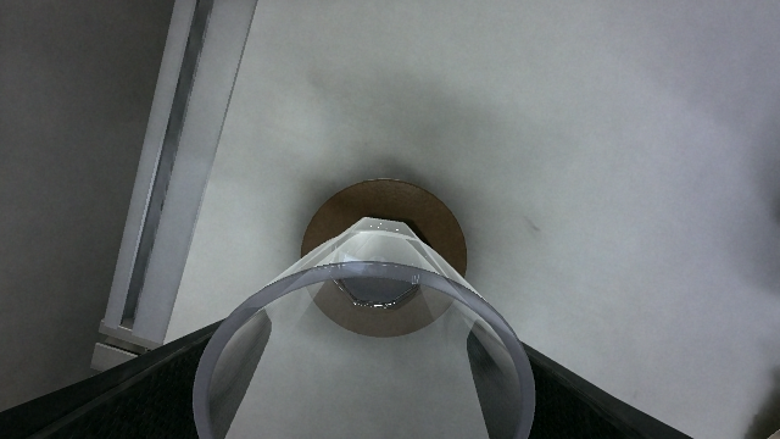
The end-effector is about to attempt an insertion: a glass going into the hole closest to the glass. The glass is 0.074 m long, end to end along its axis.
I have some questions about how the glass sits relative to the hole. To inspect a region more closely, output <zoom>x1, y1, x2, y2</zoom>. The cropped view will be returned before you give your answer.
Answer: <zoom>200, 129, 510, 439</zoom>
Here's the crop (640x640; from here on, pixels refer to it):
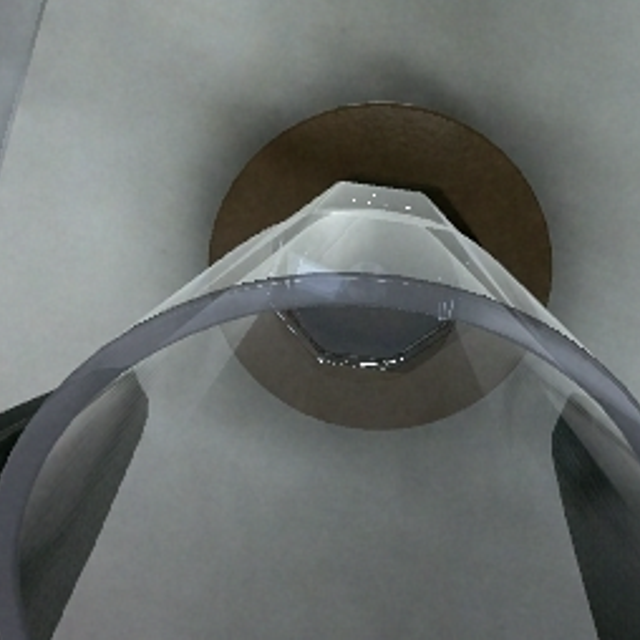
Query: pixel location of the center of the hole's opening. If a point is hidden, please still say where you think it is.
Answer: [381, 278]
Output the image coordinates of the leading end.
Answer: [367, 280]
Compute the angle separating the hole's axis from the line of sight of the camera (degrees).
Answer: 21 degrees
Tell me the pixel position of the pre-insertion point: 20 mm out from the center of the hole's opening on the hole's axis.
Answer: [381, 314]
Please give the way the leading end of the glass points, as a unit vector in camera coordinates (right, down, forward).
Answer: [-0.02, -0.22, 0.98]
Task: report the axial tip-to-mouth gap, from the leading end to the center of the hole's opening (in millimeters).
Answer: 3.3 mm
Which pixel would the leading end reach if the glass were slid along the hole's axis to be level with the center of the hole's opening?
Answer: [368, 275]
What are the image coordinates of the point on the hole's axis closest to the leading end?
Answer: [381, 283]
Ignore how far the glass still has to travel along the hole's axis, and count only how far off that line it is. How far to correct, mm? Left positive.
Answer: -3.3 mm
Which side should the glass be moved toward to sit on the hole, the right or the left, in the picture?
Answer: right
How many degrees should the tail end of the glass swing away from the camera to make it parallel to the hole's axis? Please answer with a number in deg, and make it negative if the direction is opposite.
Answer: -2
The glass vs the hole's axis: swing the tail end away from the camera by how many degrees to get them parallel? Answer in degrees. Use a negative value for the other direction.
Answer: -2
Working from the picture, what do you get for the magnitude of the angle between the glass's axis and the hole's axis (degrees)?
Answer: 2 degrees
